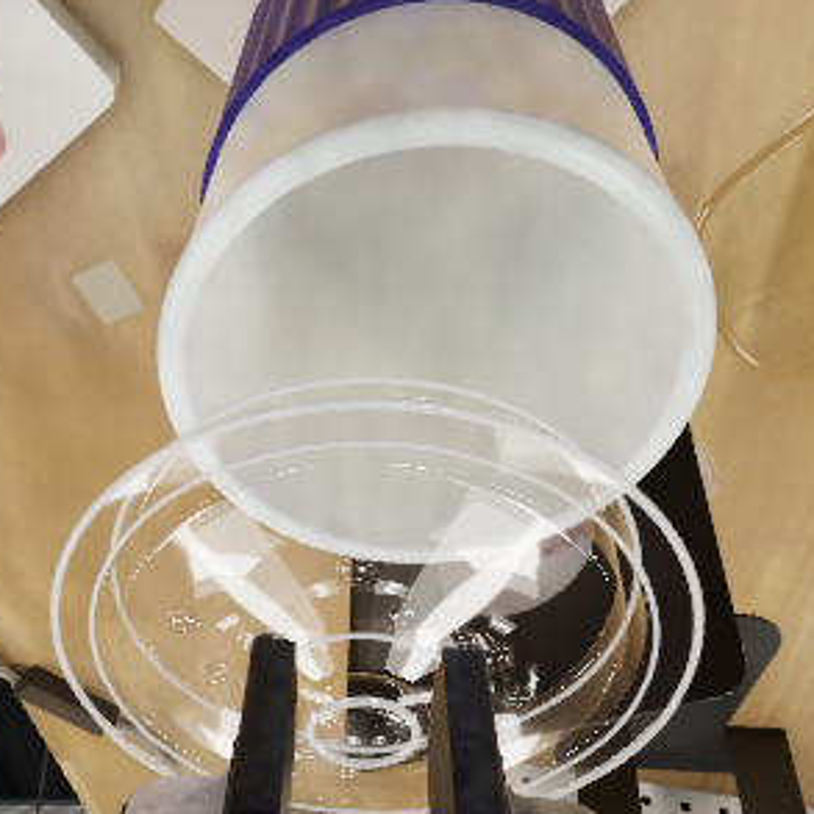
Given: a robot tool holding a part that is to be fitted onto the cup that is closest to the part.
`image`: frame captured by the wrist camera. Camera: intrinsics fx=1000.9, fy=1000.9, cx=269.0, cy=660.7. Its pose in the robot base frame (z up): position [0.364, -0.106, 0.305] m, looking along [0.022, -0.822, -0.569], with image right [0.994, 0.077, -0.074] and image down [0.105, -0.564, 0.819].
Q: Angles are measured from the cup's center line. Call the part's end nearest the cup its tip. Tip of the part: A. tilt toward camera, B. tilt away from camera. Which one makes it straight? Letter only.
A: A
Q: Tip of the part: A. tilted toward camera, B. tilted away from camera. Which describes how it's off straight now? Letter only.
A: B
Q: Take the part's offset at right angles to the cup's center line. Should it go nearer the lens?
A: Yes
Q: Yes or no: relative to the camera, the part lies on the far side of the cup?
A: Yes
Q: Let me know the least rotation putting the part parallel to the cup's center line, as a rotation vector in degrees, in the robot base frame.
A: [5, 1, 0]
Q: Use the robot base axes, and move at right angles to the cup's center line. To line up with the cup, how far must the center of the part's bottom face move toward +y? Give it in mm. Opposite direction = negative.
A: +14.6
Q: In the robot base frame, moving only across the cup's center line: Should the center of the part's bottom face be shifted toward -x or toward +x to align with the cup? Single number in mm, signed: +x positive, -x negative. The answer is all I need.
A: +6.8
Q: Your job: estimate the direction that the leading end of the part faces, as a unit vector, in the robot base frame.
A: [0.02, -0.09, -1.00]
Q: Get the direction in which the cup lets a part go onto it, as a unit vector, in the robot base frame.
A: [0.00, 0.00, -1.00]
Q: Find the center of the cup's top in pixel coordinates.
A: (425, 389)
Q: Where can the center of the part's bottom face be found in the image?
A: (367, 596)
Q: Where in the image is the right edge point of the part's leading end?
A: (636, 595)
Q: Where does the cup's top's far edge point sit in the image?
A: (420, 566)
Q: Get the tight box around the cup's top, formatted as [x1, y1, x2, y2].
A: [158, 116, 717, 566]
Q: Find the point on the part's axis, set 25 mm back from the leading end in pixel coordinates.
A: (363, 722)
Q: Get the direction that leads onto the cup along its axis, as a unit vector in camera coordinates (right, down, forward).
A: [0.07, -0.82, 0.57]
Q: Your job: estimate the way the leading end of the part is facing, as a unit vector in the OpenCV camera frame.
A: [0.09, -0.76, 0.64]
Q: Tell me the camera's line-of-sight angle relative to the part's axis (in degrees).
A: 46°
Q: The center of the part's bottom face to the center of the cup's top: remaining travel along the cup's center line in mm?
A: 33.1 mm
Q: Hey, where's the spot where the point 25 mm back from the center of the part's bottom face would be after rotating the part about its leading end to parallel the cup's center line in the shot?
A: (364, 731)
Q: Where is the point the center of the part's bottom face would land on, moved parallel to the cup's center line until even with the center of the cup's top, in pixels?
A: (371, 450)
